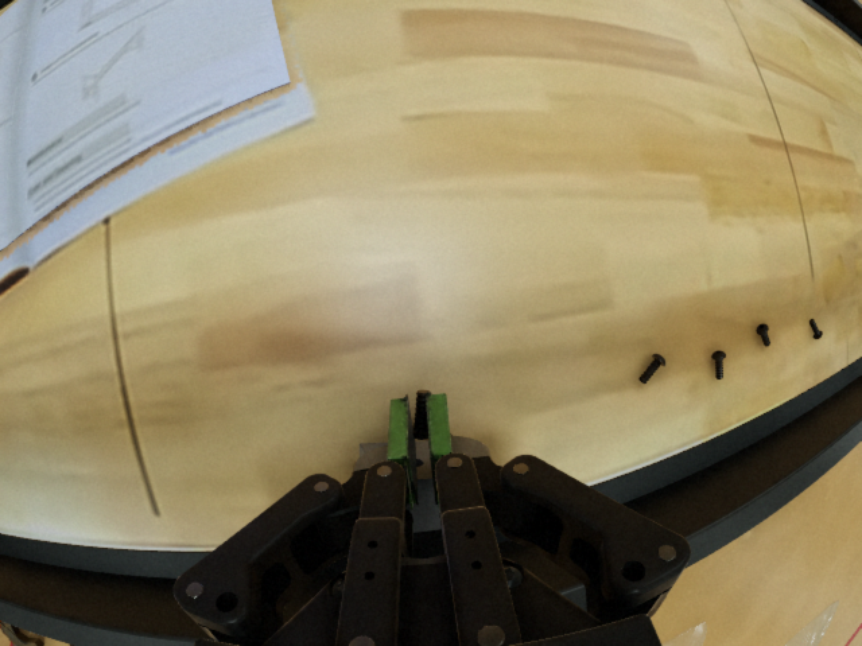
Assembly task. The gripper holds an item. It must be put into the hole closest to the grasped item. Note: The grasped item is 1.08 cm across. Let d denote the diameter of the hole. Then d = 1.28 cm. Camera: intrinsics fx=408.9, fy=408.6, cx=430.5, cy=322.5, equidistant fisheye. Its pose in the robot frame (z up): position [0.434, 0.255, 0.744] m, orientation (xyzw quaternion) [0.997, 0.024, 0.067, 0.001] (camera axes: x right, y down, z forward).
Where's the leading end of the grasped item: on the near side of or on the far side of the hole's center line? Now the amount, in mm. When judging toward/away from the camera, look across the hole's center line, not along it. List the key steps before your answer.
Leading end at (420, 437), hole at (408, 462)
Gap along the axis ≈ 13.6 mm
Pushed straight in, it lands at (418, 468)
Its miss has a component of 6.0 px to the near side
Scale that way ≈ 0.81 px/mm
Offset = 6.0 / 0.81 = 7.4 mm
So: 7.4 mm to the near side
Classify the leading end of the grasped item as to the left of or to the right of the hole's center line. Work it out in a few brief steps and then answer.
Leading end at (420, 437), hole at (408, 462)
Gap along the axis ≈ 13.6 mm
Pushed straight in, it lands at (418, 468)
Its miss has a component of 10.2 px right
Scale that way ≈ 2.41 px/mm
Offset = 10.2 / 2.41 = 4.2 mm
So: Right
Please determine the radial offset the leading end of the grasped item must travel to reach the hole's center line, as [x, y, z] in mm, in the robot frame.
[-3.4, 0.0, -7.8]
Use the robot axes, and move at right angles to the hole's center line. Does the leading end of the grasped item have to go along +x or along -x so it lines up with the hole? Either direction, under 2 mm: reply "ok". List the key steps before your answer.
Move right ≈ -4.2 mm, along [0.99, 0.00, 0.11]
Move to the far side ≈ 7.4 mm, along [0.11, 0.00, -0.99]
x: -4.2 × 0.99 + 7.4 × 0.11 = -3.3 mm
So: -x
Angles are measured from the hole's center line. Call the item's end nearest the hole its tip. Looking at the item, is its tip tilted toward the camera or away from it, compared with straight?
away
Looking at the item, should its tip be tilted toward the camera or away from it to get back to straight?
toward
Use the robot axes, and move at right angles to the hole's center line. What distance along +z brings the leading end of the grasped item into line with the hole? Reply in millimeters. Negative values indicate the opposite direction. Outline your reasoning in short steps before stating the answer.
Move right ≈ -4.2 mm, along [0.99, 0.00, 0.11]
Move to the far side ≈ 7.4 mm, along [0.11, 0.00, -0.99]
z: -4.2 × 0.11 + 7.4 × -0.99 = -7.8 mm
So: -7.8
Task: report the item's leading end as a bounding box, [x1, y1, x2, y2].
[408, 433, 431, 442]
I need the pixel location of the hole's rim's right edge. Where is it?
(424, 463)
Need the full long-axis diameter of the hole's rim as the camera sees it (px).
29
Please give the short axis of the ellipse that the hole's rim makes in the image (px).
10
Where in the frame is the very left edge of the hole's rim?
(393, 461)
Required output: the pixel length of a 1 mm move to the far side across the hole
0.8
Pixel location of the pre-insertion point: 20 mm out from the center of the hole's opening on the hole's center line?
(410, 417)
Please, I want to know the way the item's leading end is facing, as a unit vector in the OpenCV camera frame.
[-0.08, 0.99, 0.11]
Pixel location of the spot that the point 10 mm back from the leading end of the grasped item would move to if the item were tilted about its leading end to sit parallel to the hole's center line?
(421, 413)
